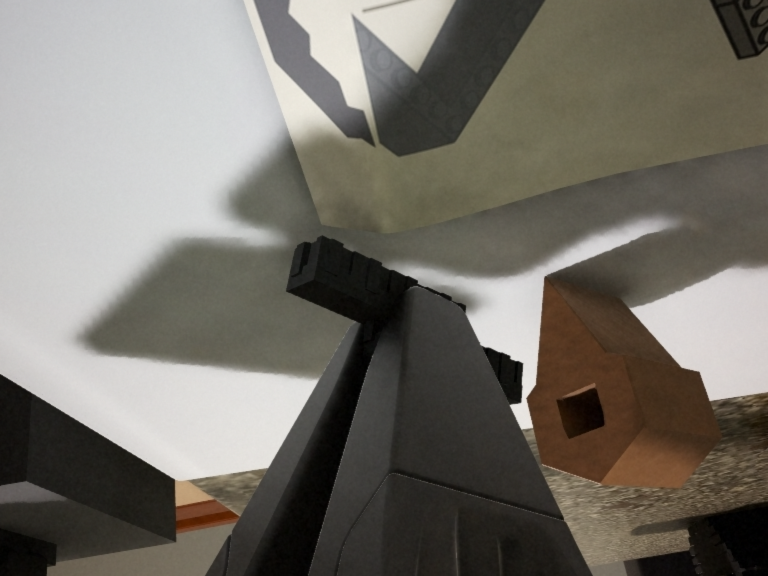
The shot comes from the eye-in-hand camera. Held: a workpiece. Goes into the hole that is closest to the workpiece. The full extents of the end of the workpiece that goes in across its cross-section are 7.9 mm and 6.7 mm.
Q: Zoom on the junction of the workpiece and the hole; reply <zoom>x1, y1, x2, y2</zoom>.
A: <zoom>440, 290, 650, 500</zoom>
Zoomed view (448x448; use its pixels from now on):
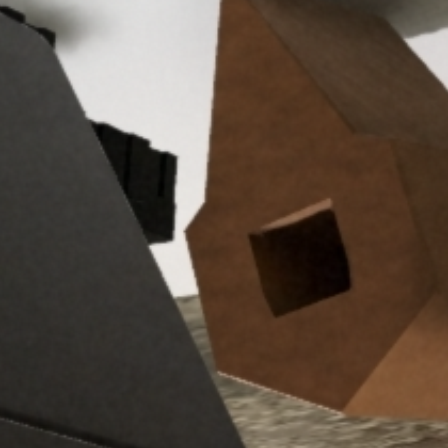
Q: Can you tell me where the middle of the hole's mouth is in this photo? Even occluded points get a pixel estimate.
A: (299, 259)
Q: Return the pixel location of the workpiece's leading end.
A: (145, 206)
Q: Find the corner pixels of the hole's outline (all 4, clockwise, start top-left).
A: (247, 233), (330, 197), (355, 287), (270, 320)
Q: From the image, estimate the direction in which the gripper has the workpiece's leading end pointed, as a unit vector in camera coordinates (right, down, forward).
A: [0.77, 0.36, 0.53]
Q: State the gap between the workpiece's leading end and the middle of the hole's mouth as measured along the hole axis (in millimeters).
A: 20.9 mm
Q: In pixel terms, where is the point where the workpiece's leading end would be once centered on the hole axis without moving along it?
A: (135, 237)
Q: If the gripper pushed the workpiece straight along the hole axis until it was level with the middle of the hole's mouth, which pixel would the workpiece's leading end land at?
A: (309, 231)
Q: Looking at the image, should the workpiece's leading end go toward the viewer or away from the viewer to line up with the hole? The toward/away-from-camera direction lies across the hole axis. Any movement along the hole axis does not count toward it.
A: away
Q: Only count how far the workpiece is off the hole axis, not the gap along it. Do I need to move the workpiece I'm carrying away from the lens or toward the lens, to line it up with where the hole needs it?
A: I need to move it away from the lens.
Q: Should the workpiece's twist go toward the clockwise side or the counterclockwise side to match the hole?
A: counterclockwise
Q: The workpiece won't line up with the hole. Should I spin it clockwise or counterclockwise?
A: Spin it 13° counterclockwise.
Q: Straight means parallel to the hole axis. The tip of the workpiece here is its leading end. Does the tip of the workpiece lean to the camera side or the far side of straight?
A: It leans to the camera side, by 4°.
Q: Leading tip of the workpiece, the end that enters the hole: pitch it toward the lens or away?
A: Away
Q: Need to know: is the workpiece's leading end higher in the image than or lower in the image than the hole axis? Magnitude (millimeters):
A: higher, 2.5 mm
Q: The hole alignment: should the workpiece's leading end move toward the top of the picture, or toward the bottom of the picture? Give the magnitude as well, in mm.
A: down, 2.5 mm
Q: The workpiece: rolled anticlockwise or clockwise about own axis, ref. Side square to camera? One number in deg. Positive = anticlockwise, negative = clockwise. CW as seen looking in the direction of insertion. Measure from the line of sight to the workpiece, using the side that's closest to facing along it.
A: 25
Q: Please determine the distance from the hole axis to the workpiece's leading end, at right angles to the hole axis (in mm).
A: 2.6 mm
